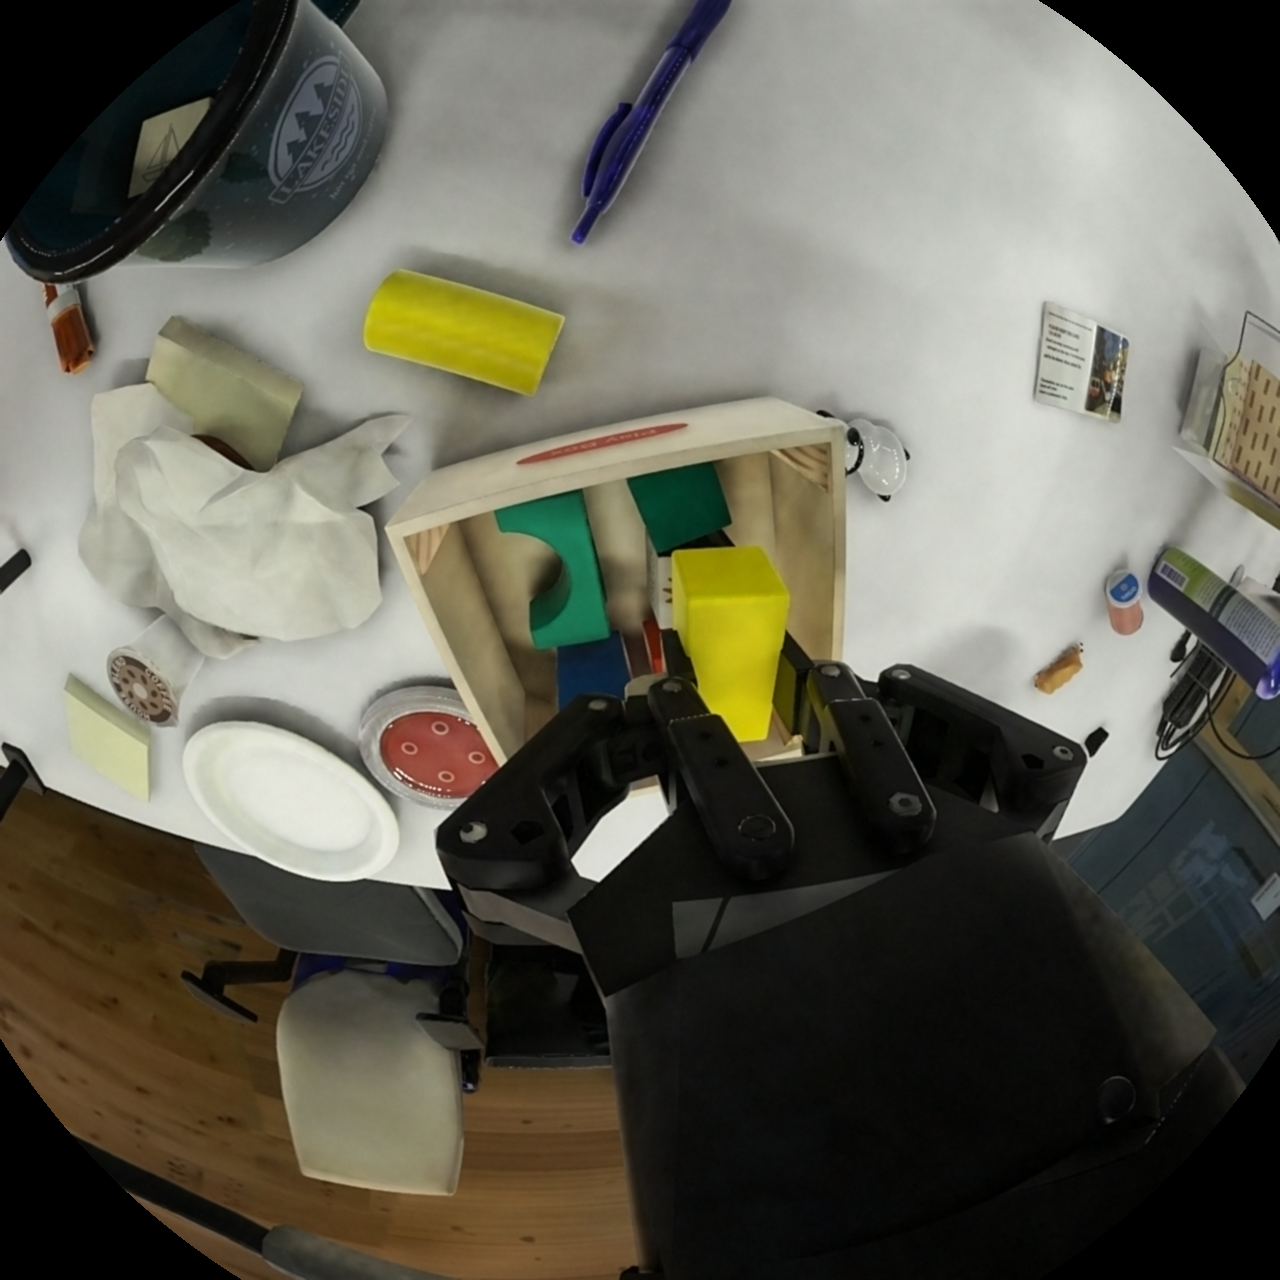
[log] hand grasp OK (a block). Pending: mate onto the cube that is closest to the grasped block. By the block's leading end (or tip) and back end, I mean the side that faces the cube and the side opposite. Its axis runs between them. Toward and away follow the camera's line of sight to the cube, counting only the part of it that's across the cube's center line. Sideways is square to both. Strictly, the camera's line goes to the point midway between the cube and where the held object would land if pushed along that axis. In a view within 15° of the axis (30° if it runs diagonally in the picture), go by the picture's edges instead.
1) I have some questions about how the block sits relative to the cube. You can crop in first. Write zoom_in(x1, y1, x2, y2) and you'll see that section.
zoom_in(540, 430, 810, 700)
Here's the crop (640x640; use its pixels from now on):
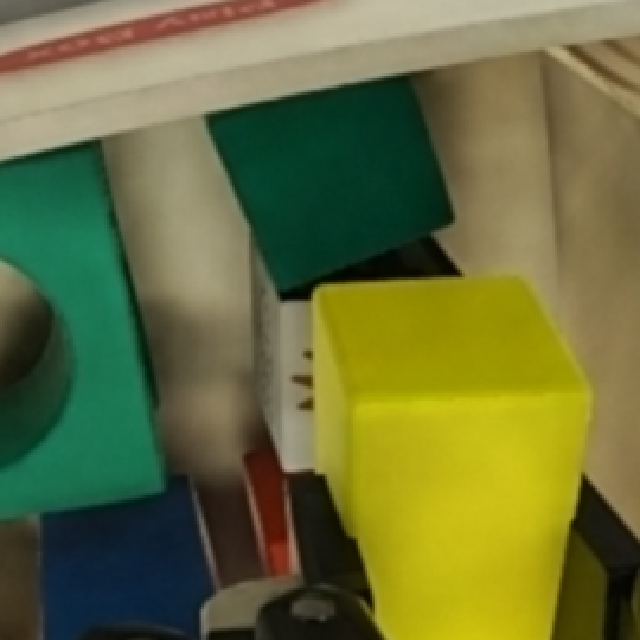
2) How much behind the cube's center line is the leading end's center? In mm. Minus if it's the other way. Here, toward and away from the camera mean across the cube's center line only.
4
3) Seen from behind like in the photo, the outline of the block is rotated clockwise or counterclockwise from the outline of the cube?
counterclockwise
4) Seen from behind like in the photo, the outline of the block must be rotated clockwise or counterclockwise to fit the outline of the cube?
clockwise
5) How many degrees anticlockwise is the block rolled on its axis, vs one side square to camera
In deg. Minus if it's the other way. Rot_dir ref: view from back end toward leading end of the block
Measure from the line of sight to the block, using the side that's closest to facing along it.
-15
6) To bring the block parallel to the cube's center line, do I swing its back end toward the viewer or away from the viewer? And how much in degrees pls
Toward, 2 deg
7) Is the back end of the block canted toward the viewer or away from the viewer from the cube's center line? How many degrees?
Away, 2 deg
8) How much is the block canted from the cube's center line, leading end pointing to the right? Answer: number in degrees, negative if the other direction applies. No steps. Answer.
6
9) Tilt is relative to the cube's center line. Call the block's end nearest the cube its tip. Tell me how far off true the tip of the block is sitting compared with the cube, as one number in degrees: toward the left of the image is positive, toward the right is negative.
-6°
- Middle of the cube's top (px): (377, 383)
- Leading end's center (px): (414, 459)
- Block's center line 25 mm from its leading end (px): (446, 574)
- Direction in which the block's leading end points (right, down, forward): [-0.06, -0.62, 0.78]
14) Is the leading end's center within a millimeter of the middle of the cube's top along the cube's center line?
No
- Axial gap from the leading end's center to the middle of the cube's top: 17 mm
